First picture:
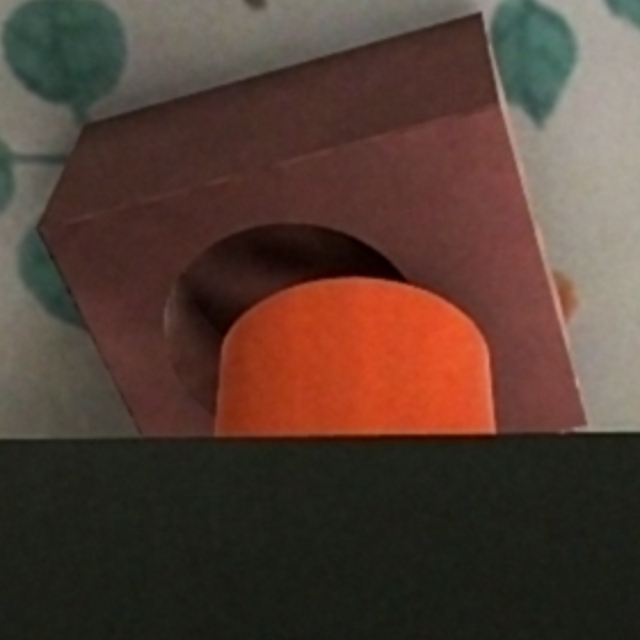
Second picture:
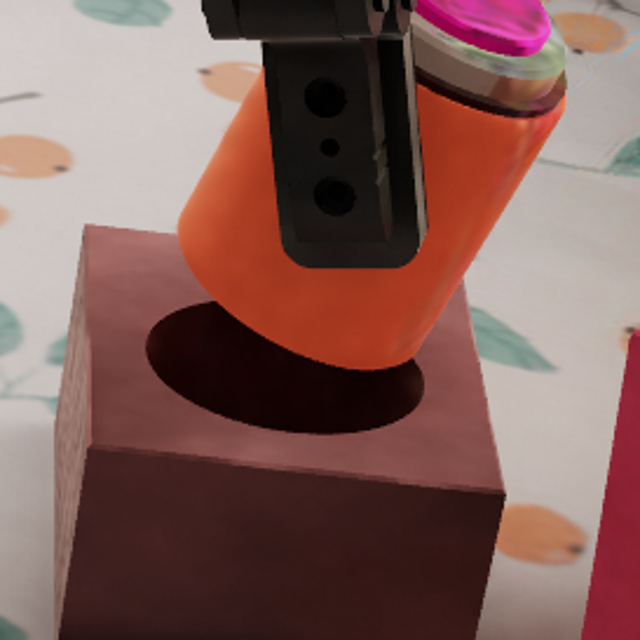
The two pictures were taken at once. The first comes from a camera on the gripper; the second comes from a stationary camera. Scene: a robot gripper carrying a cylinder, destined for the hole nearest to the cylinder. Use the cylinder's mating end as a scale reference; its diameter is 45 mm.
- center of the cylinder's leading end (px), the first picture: (355, 360)
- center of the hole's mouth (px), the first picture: (295, 339)
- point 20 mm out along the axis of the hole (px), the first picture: (288, 412)
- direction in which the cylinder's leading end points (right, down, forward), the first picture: [0.00, -0.76, 0.65]
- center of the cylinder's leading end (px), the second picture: (296, 286)
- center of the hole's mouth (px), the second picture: (285, 364)
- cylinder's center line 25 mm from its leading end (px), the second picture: (366, 166)
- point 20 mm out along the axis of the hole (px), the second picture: (304, 255)
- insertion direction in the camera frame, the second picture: [-0.12, 0.86, 0.50]
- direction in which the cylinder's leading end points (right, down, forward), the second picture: [-0.41, 0.74, 0.53]
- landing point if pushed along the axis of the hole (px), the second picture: (287, 334)
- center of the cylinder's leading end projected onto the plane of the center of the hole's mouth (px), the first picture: (356, 329)

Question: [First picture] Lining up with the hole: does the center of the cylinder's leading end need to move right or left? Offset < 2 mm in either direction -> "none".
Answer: left

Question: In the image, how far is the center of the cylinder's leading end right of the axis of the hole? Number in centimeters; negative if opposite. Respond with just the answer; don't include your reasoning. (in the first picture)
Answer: 1.0

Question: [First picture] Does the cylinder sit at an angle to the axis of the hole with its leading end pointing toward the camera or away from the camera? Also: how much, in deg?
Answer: 18° toward

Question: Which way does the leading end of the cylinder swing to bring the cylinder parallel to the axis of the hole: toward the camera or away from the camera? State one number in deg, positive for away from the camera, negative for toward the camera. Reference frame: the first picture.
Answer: 18

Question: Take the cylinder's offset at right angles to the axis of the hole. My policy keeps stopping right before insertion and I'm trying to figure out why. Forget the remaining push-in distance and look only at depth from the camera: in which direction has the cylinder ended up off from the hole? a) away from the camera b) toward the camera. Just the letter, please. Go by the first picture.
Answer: b

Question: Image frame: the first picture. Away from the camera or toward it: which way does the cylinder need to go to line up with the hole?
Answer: away

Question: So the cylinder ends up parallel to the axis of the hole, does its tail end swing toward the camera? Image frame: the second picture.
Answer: no

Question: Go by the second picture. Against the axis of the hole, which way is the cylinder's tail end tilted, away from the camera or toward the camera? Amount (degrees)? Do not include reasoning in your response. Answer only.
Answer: 2° toward

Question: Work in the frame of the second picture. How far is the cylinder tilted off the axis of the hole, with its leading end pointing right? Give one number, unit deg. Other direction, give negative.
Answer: -18
